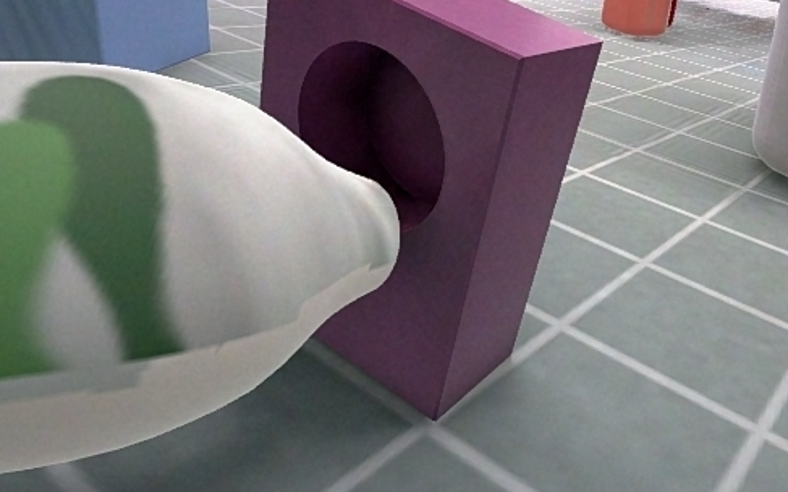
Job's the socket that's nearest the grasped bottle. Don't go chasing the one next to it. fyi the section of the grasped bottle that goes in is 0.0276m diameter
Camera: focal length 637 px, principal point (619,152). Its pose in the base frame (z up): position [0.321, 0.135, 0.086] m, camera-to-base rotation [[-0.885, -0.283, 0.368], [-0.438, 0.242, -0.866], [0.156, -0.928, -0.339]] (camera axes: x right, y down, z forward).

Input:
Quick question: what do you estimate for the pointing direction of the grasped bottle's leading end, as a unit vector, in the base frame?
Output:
[-0.12, -0.96, -0.27]
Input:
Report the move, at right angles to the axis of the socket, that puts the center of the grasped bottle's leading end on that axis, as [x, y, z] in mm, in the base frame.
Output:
[7.6, 0.0, 10.9]
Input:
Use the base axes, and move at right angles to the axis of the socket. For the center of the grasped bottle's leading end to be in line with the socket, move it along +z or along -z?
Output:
+z
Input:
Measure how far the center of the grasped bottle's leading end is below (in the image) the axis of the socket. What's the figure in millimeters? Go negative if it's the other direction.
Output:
13
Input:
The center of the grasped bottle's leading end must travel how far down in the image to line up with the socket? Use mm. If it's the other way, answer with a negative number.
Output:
-13
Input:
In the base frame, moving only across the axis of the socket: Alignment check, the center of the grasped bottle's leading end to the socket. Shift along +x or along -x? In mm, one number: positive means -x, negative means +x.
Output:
-8
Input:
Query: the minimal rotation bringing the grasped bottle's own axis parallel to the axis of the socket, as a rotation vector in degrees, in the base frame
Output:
[-16, 0, 7]
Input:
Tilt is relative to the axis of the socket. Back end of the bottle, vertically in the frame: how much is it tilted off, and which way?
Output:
16.9°, up
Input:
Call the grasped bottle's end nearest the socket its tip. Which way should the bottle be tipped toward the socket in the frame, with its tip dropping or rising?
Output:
rising
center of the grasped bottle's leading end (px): (363,234)
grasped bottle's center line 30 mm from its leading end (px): (133,251)
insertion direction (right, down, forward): [0.44, -0.24, 0.87]
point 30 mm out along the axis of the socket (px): (168,198)
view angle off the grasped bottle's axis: 50.5°
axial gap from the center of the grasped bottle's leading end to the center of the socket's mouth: 8 mm
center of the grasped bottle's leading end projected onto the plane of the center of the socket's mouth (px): (401,217)
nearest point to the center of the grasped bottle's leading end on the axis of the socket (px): (326,152)
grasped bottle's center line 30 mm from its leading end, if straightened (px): (146,332)
